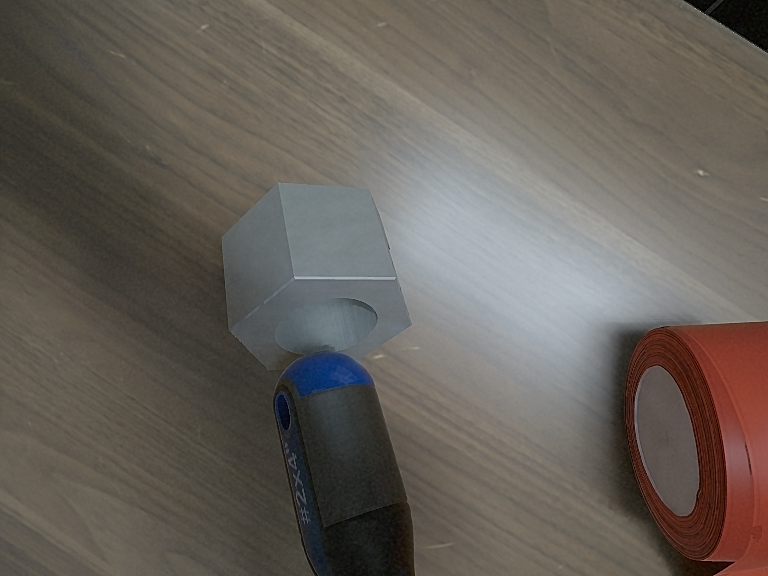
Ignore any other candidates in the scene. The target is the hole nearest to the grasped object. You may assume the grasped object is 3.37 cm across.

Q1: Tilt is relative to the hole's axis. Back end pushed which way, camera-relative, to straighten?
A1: Toward the camera.
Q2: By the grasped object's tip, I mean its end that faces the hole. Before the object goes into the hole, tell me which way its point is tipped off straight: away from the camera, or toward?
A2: Toward
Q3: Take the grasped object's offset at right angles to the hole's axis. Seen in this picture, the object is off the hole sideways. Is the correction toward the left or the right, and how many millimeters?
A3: Toward the right, 5.9 mm
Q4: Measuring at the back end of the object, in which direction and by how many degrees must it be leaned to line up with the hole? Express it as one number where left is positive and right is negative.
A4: +3°
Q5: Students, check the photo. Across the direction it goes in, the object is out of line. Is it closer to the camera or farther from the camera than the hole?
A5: Closer
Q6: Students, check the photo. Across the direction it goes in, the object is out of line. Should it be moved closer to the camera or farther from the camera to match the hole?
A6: Farther
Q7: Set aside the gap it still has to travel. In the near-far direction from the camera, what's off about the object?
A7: It's too near the camera.
